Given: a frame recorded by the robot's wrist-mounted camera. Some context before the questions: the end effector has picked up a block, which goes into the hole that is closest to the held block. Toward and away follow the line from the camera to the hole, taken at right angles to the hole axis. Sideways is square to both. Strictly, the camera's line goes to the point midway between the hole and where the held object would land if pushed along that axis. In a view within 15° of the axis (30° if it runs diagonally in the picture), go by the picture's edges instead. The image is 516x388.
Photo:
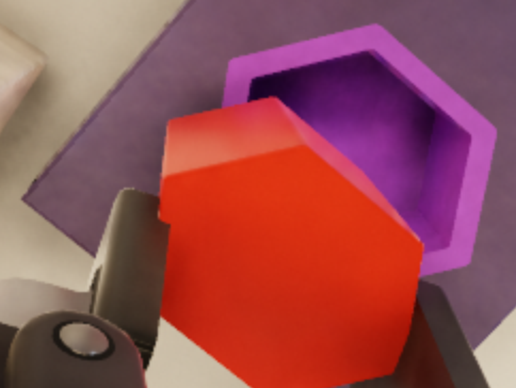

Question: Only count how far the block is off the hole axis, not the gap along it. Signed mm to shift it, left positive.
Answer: -17 mm
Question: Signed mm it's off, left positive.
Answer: 17 mm
